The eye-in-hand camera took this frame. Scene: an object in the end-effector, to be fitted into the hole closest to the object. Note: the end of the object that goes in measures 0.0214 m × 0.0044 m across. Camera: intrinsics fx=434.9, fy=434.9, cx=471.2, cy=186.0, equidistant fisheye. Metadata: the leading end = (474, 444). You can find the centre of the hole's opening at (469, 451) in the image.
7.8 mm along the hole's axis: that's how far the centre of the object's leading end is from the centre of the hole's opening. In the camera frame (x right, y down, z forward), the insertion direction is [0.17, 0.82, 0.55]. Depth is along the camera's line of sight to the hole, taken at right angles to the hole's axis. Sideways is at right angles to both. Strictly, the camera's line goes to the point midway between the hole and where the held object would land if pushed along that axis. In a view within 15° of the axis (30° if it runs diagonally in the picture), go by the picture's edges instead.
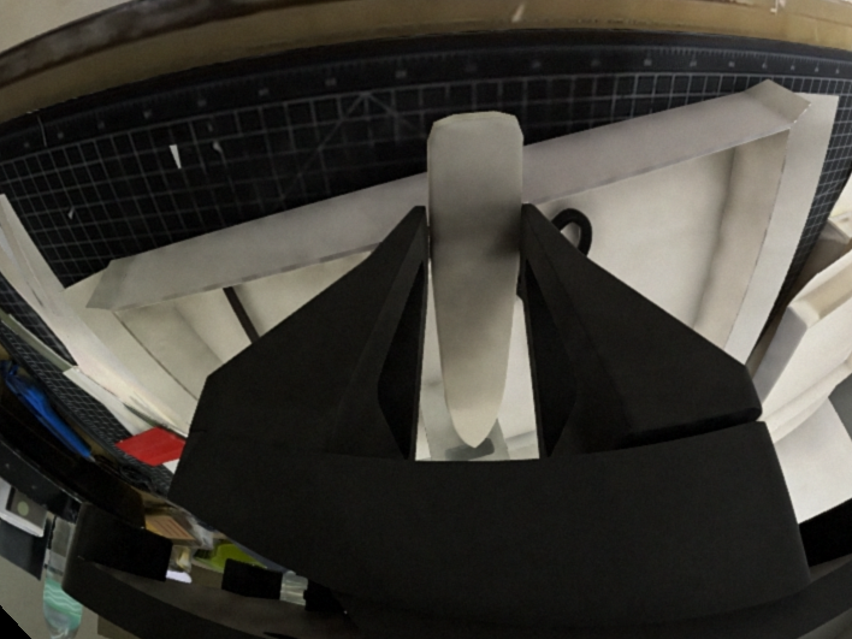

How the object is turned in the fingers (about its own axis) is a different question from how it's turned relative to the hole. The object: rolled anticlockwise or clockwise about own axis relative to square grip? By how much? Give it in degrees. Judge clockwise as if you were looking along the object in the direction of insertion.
10° anticlockwise
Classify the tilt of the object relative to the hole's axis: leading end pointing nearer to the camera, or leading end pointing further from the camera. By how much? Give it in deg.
5° further
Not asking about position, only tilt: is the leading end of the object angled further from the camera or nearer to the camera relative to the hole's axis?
Further
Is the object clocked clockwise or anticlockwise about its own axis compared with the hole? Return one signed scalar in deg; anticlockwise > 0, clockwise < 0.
-3
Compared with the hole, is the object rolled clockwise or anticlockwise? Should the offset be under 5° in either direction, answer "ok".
ok
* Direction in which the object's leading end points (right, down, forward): [0.00, 0.82, 0.57]
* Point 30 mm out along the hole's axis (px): (458, 430)
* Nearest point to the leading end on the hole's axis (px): (466, 446)
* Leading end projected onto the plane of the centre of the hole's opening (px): (476, 449)
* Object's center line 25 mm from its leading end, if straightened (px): (465, 426)
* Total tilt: 10°
